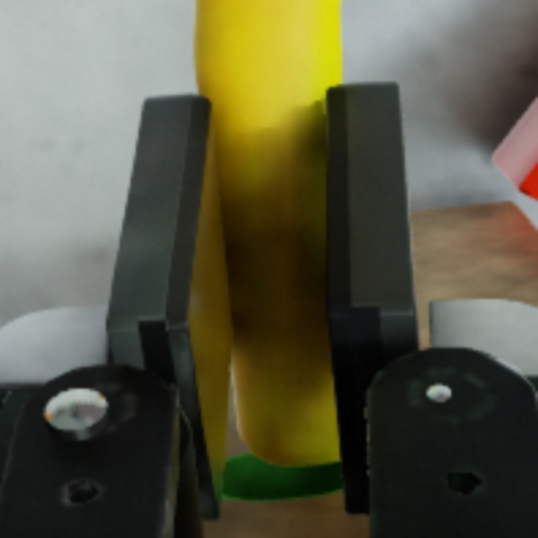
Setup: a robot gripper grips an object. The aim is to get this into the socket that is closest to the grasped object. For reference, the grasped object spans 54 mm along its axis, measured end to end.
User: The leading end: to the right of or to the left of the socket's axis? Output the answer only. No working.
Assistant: Right

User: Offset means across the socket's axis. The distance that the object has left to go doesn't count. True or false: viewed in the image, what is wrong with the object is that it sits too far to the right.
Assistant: True
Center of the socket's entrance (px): (289, 472)
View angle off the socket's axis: 68 degrees

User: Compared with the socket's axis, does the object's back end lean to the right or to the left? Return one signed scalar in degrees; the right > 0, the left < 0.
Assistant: 0
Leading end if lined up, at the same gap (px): (287, 450)
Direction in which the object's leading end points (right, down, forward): [0.10, 0.97, 0.22]

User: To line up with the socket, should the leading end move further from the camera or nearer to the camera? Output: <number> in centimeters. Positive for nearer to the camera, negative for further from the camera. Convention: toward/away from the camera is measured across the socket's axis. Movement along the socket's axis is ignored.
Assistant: -0.06

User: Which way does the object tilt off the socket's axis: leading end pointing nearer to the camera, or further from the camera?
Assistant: Further

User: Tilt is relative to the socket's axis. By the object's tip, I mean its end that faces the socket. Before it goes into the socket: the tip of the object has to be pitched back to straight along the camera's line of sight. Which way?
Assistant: Toward the lens
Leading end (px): (310, 450)
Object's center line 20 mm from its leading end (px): (292, 255)
